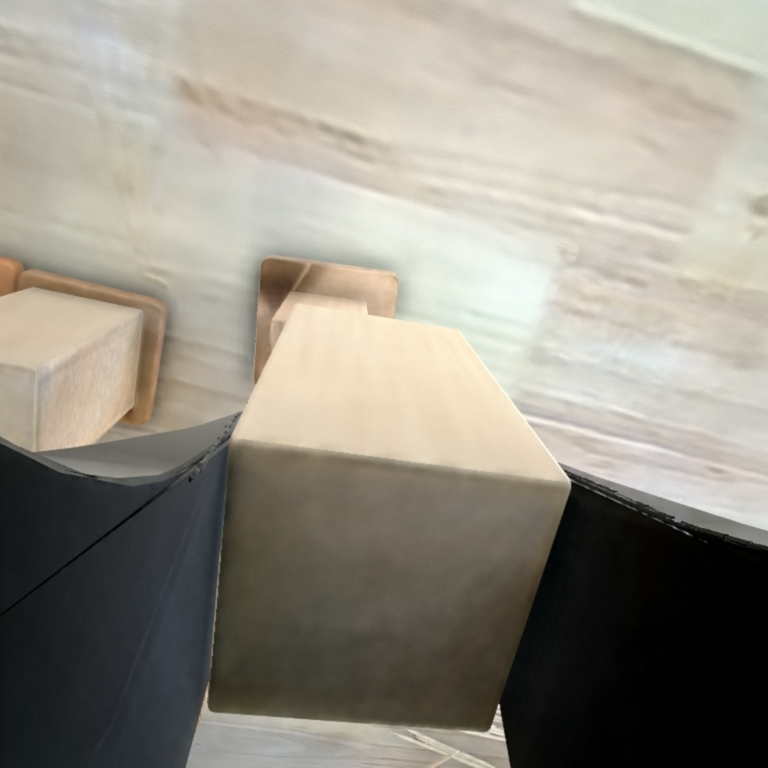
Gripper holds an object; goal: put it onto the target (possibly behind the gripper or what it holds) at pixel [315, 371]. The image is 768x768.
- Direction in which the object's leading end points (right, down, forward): [-0.05, -0.34, 0.94]
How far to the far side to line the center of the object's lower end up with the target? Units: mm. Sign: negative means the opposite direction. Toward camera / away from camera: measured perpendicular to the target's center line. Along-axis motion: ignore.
5.7
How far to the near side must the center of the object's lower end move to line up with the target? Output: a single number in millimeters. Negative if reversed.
-5.7
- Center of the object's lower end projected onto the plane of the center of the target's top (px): (363, 359)
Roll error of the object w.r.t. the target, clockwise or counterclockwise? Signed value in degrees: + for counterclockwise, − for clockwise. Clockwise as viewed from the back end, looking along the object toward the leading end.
-1.4
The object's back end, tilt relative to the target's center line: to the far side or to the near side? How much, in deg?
Far side, 0.3 deg
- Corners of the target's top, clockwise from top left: (269, 318), (371, 331), (358, 421), (262, 410)
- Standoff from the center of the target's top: 33.6 mm
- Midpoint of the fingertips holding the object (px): (376, 415)
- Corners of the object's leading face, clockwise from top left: (294, 302), (460, 327), (427, 478), (275, 459)
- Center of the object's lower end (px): (365, 395)
